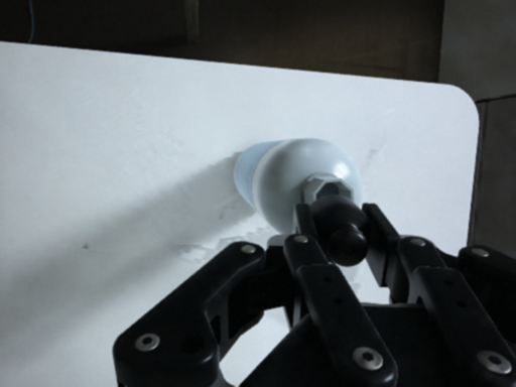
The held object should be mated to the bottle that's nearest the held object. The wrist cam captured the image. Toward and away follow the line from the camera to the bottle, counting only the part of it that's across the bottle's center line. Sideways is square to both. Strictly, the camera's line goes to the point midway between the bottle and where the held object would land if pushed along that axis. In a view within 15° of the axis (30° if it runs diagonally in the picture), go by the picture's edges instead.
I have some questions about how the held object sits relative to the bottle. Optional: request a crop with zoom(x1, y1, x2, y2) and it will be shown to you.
zoom(260, 170, 380, 290)
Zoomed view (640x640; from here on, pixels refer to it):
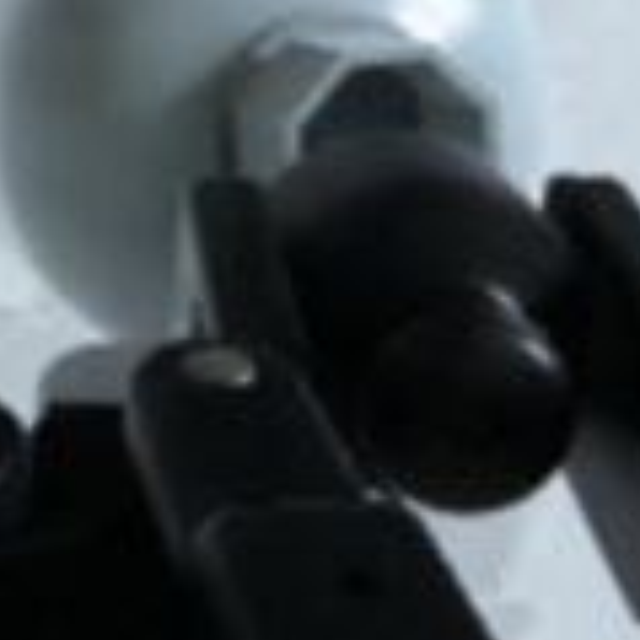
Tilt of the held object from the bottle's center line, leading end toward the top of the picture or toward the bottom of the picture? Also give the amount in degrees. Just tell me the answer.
Up, 10 deg
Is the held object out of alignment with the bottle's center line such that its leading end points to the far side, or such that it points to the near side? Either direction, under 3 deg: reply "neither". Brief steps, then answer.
Leading end at (384, 272)
30 mm back along its center line: (457, 394)
If it were straight, that would be at (529, 350)
The difference has a component of 42.6 px to the near side
At about 12.25 px/mm, that's 42.6 / 12.25 = 3.5 mm
Its rear end leans asin(3.5 / 30) = 7° that way, so its leading end points to the far side
So: Far side
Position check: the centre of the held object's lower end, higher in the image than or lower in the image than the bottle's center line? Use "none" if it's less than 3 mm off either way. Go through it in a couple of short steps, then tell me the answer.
Leading end at (384, 272), bottle at (394, 159)
Gap along the axis ≈ 7.0 mm
Pushed straight on, it lands at (357, 257)
Its miss has a component of 105.2 px toward the bottom of the picture
Scale that way ≈ 10.67 px/mm
Offset = 105.2 / 10.67 = 9.9 mm
So: Lower
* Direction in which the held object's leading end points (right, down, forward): [0.02, -0.23, 0.97]
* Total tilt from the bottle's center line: 12 deg
